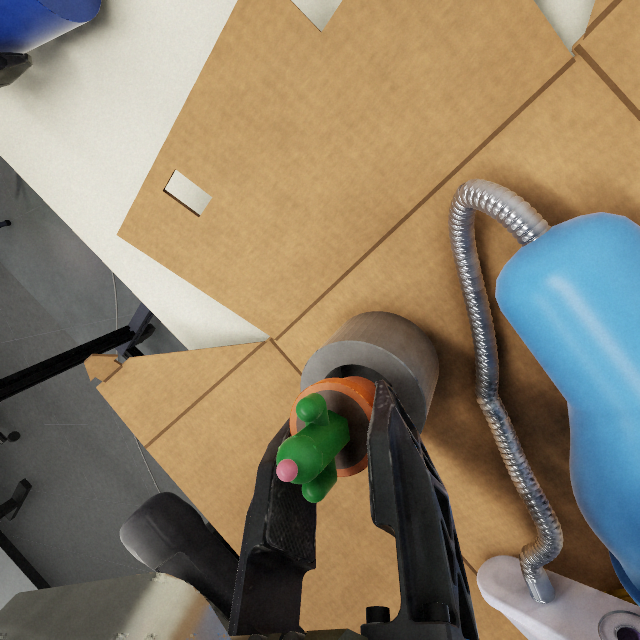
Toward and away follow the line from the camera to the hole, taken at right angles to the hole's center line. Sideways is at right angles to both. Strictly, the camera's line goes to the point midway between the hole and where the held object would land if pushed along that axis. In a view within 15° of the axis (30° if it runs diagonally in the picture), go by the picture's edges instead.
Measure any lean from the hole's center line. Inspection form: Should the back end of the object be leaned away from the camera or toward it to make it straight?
The back end should be leaned 14° away from the camera.
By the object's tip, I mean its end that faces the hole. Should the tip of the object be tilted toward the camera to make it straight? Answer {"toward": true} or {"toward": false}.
{"toward": true}
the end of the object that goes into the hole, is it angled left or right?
right
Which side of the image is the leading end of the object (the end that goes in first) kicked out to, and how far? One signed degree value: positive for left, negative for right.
-7°
